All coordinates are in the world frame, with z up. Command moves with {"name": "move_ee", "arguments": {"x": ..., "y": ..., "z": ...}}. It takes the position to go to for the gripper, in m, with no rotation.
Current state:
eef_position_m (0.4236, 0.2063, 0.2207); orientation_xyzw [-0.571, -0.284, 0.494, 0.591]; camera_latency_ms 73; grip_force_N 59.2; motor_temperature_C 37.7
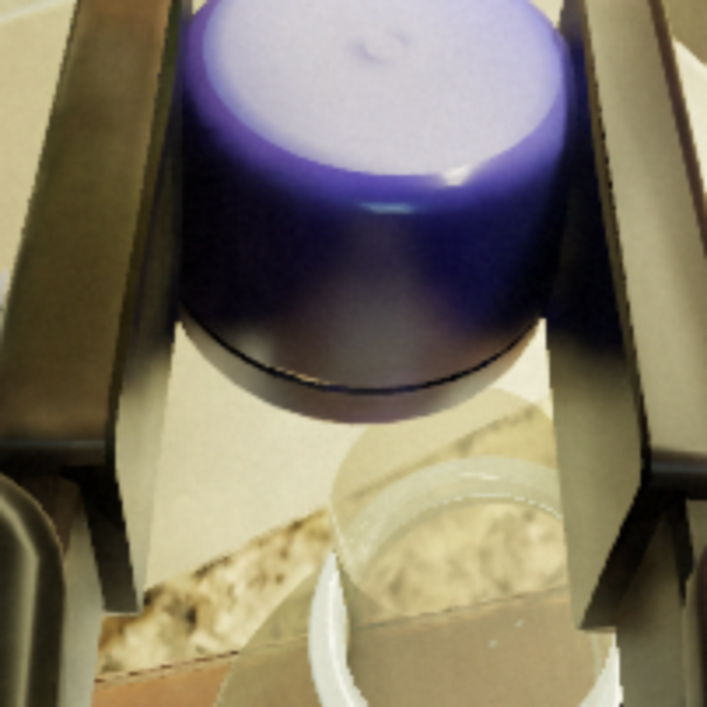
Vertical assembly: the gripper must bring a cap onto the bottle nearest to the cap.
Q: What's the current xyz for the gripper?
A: (0.4236, 0.2063, 0.2207)
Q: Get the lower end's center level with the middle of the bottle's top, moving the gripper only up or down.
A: {"name": "move_ee", "arguments": {"x": 0.4236, "y": 0.2063, "z": 0.1913}}
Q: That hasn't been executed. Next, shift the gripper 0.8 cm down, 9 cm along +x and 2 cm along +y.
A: {"name": "move_ee", "arguments": {"x": 0.5136, "y": 0.2263, "z": 0.2127}}
